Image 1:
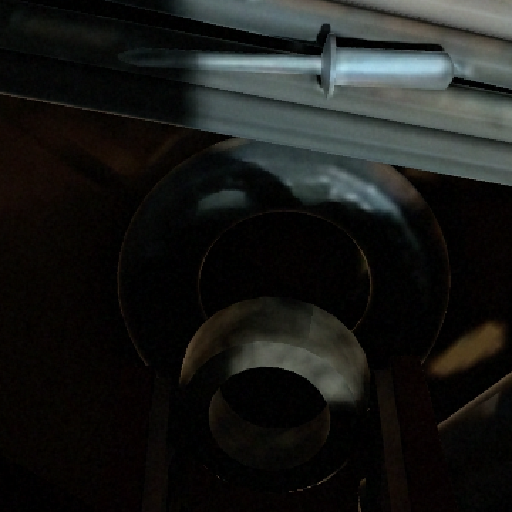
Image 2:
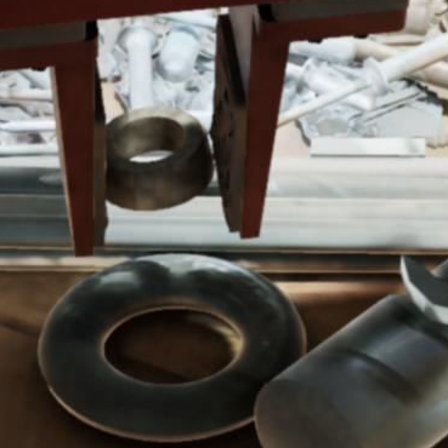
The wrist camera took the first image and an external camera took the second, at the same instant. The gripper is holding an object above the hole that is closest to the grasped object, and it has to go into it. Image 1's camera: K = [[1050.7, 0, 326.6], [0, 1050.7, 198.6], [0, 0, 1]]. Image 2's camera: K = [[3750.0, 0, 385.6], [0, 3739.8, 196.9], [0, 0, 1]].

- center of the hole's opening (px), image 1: (285, 302)
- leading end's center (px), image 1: (276, 380)
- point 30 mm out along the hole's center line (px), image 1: (285, 416)
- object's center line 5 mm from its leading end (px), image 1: (272, 403)
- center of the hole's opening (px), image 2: (171, 327)
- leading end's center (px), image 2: (154, 173)
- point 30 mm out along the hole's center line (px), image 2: (165, 206)
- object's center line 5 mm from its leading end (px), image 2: (151, 152)
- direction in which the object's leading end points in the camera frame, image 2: [0.09, 0.78, 0.62]
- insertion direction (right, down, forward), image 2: [0.00, 0.78, 0.62]
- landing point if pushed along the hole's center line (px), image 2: (161, 304)
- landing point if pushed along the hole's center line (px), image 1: (277, 261)
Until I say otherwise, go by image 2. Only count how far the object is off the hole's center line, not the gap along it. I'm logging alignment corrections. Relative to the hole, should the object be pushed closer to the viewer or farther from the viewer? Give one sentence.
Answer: It should be pushed closer to the viewer.
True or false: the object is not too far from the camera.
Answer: False
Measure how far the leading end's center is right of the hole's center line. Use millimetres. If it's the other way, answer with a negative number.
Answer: -1.7
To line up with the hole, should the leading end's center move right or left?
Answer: right
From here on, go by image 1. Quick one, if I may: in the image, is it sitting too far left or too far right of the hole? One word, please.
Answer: left
